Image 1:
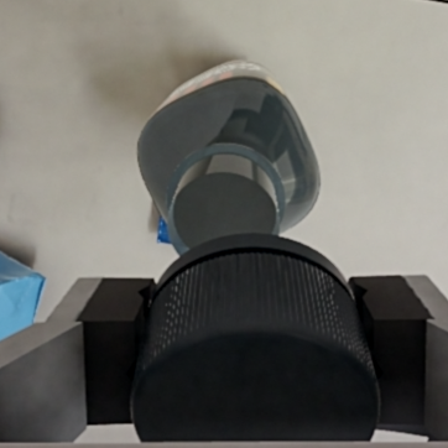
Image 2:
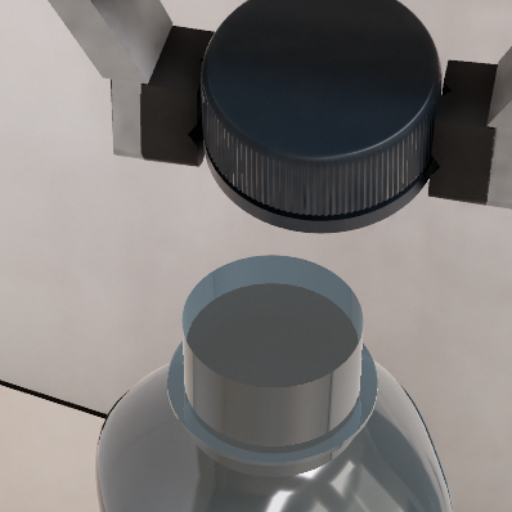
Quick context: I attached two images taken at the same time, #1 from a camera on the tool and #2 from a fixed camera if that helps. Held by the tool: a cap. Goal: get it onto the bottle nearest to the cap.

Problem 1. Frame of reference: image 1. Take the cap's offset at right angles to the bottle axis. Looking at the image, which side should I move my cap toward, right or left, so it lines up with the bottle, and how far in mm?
Left, 7.4 mm

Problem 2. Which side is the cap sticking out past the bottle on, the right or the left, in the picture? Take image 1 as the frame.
right

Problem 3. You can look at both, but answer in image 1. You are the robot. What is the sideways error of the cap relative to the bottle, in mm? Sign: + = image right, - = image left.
+7.4 mm

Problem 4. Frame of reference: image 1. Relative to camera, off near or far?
Near

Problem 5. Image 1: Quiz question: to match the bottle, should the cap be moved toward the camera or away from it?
Away from it

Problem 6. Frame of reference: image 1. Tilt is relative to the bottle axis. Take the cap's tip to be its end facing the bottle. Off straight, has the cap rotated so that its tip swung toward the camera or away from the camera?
Toward the camera
